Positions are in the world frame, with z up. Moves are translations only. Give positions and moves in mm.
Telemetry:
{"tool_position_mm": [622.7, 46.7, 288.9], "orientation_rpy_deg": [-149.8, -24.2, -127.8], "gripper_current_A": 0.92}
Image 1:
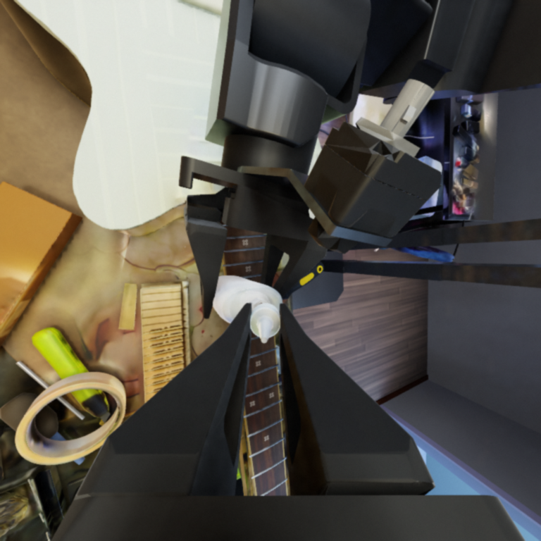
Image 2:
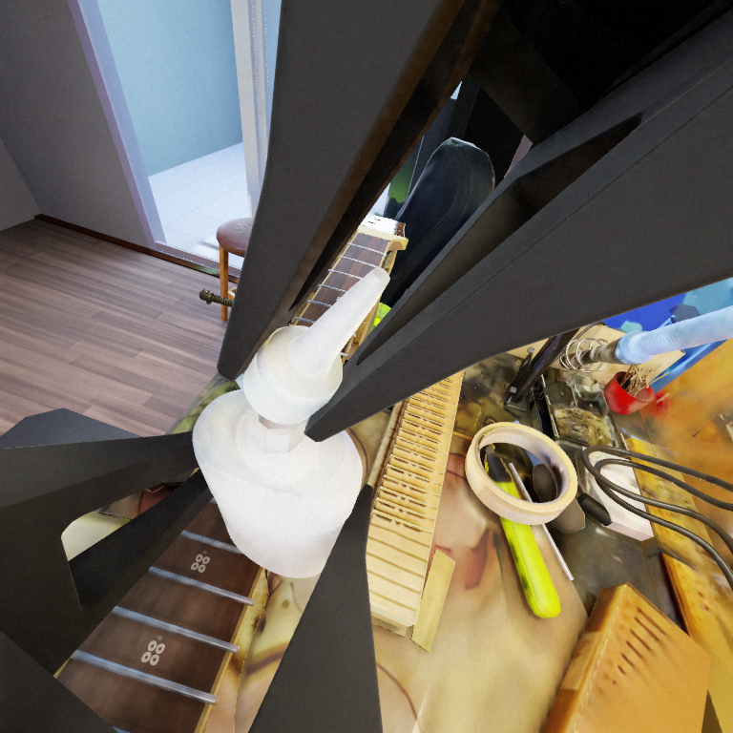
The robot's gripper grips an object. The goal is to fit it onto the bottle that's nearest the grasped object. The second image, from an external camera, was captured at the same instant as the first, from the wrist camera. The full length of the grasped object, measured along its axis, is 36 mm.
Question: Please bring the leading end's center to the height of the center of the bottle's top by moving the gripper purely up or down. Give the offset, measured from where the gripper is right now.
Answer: [0.0, 0.0, -6.0]
